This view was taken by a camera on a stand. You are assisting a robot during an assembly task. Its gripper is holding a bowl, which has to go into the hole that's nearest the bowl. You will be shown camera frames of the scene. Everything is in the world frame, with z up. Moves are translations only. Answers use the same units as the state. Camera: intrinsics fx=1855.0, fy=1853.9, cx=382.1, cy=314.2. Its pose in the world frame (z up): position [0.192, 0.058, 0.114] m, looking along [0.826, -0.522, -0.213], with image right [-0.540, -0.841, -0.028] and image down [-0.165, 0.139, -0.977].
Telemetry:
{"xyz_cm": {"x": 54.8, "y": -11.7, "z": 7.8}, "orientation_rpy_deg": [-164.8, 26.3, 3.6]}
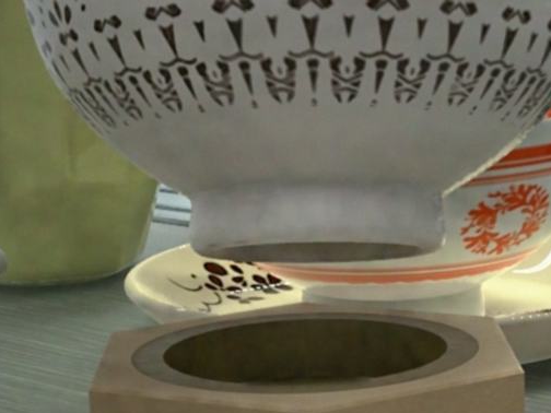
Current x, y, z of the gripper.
{"x": 54.8, "y": -11.7, "z": 7.8}
